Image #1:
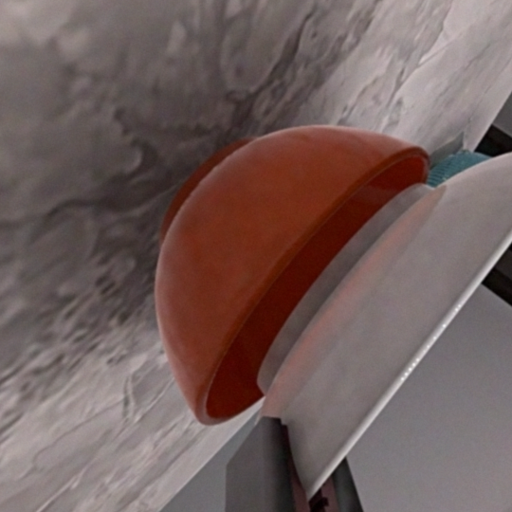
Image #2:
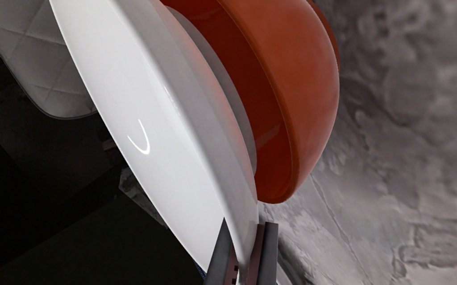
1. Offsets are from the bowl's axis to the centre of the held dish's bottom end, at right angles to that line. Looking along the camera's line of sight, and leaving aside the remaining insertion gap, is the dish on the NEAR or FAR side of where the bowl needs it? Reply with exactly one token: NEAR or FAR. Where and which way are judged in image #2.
FAR
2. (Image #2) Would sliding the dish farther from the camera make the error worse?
Yes
